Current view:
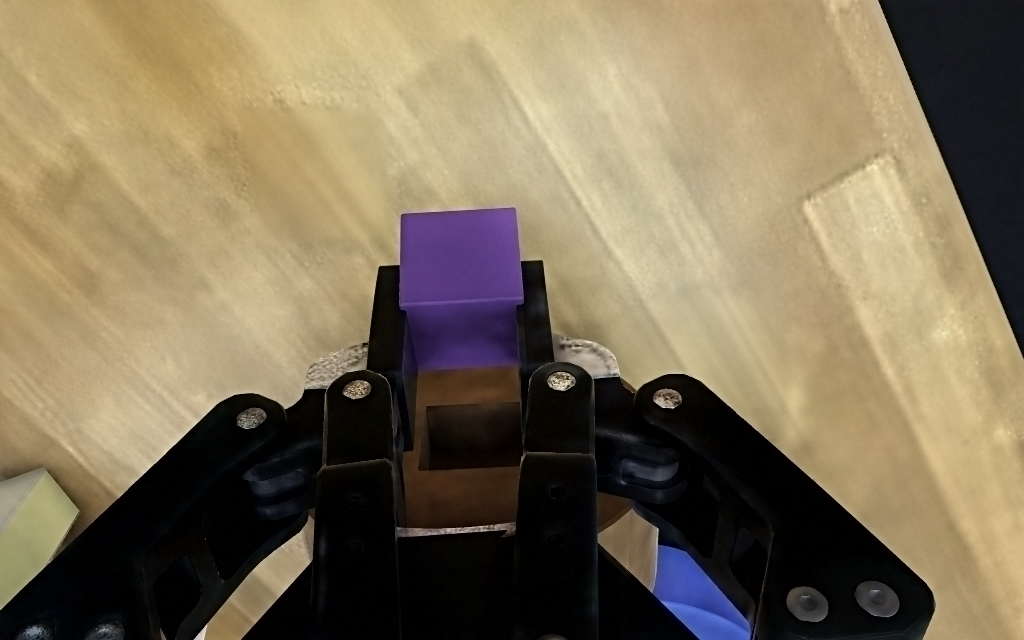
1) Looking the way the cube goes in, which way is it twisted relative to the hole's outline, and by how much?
Counterclockwise, 1.7°
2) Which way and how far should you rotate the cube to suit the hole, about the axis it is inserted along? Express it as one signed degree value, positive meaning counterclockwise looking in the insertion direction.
-1.7°
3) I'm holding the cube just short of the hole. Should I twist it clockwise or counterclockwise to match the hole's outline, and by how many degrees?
Clockwise, 1.7 degrees.
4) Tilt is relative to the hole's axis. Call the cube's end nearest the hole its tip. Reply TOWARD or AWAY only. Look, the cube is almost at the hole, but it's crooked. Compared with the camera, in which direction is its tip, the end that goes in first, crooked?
AWAY
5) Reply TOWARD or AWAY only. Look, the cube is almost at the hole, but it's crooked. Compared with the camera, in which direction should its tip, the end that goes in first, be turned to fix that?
TOWARD
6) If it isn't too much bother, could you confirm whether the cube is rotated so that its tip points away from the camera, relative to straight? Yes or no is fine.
Yes
